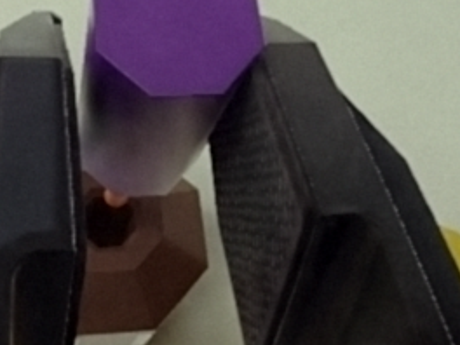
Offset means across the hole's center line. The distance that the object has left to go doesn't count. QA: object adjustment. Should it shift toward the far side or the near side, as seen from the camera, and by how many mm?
Near side, 2.3 mm
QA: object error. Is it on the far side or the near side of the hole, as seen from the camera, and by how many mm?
Far side, 2.3 mm
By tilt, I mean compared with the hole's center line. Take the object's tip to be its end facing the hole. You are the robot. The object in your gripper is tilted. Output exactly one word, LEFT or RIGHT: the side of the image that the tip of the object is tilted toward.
LEFT
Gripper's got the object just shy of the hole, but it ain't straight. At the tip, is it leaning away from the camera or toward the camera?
Away
